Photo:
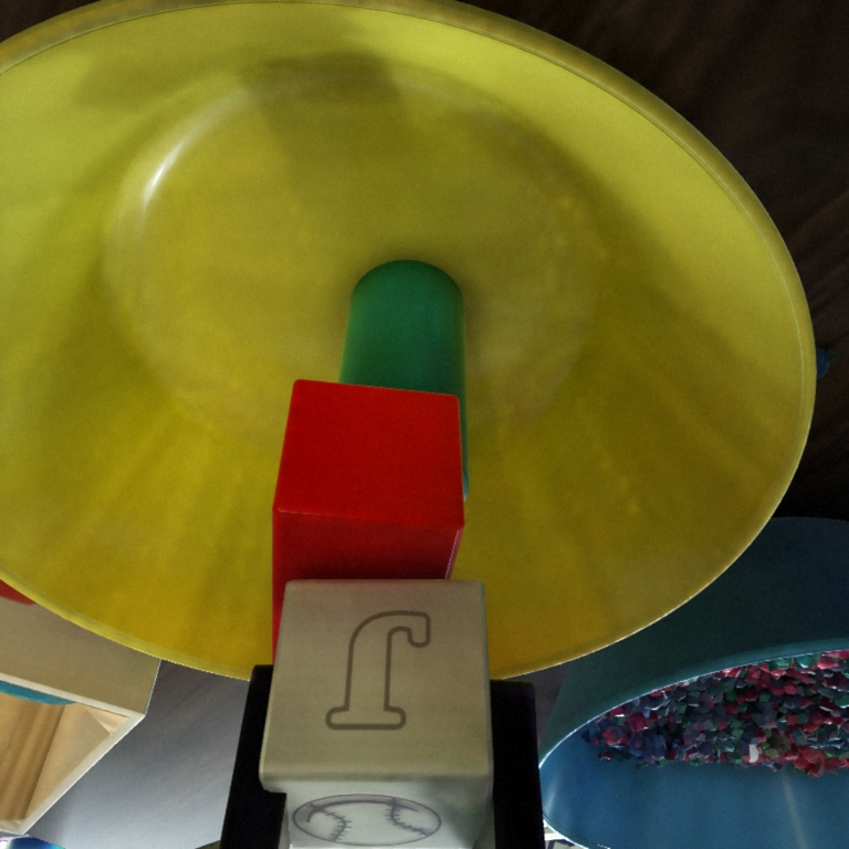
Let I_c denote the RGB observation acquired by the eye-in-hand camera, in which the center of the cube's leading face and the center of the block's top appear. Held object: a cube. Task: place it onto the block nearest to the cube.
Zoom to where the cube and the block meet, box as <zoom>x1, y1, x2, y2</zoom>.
<zoom>100, 329, 620, 849</zoom>
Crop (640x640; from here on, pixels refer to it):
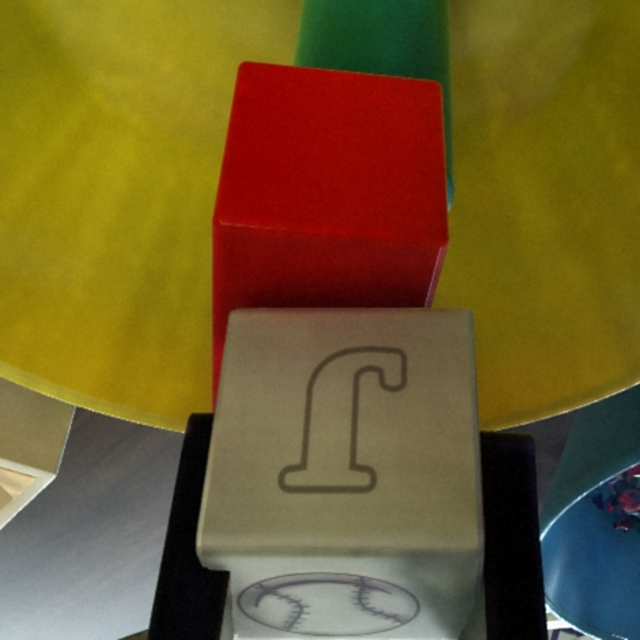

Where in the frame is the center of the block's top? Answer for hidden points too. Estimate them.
(313,363)

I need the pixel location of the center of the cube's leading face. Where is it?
(357,364)

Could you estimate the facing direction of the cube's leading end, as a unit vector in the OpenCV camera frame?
[0.01, -0.71, 0.70]

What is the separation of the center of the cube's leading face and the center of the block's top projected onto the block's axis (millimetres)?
3.3 mm

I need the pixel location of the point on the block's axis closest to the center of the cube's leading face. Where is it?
(311,384)

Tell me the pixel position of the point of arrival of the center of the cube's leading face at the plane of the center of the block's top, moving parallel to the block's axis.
(358,343)

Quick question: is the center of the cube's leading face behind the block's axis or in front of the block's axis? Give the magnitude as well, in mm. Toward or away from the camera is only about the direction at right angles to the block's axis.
In front, 5.8 mm

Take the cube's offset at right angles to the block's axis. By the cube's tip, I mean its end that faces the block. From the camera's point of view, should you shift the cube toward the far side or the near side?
The far side

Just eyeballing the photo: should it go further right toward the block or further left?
It should go further left.

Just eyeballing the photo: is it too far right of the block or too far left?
It's too far right.

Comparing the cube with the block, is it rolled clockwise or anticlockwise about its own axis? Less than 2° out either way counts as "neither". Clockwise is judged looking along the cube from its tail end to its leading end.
Anticlockwise

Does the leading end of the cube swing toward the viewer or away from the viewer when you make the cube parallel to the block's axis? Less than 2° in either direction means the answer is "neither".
neither

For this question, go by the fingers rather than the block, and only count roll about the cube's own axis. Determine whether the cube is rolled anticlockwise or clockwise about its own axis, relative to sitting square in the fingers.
Anticlockwise
